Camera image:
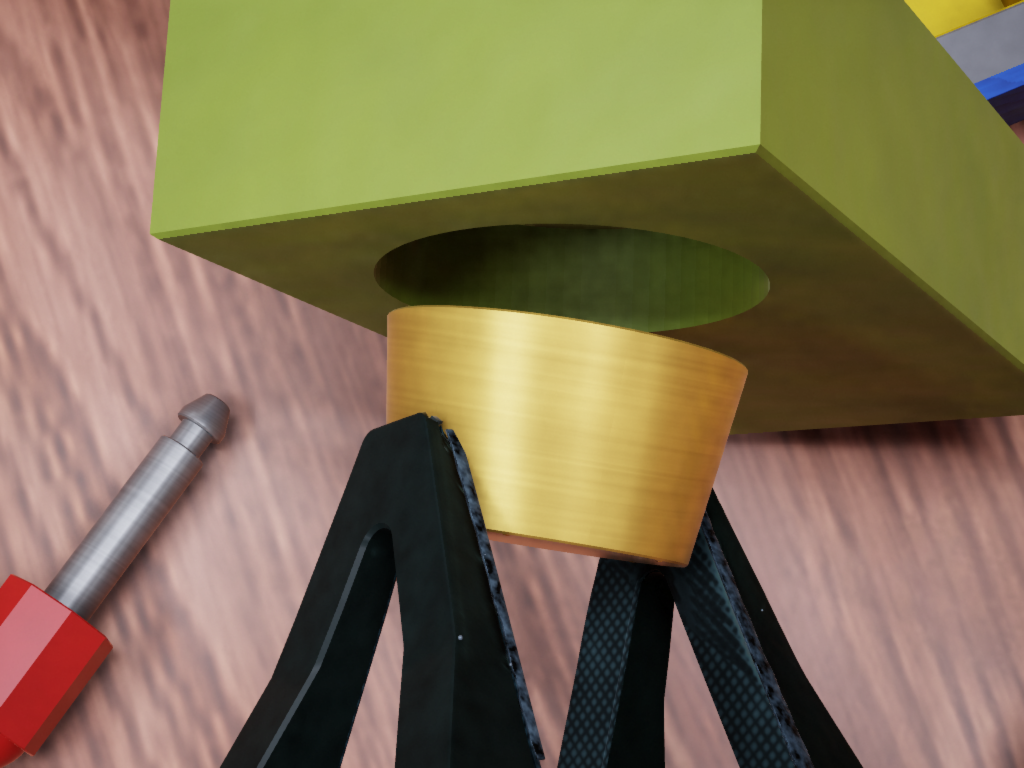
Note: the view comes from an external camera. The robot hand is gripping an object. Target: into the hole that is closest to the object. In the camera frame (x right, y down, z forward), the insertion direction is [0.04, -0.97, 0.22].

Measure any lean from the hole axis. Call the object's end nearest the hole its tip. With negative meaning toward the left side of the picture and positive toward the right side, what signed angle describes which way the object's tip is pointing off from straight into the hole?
+6.8°

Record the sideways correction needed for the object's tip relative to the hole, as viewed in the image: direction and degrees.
Left, 6.8°

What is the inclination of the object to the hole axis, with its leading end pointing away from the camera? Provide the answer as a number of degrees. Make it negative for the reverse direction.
-6.4

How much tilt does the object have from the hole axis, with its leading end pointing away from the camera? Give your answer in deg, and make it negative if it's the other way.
-6.4

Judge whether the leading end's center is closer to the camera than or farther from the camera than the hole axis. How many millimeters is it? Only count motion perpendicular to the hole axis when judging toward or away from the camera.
0 mm
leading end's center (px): x=567, y=343
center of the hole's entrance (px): x=571, y=284
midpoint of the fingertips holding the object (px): x=537, y=451
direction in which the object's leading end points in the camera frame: [0.16, -0.98, 0.11]
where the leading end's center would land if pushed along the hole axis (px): x=569, y=283
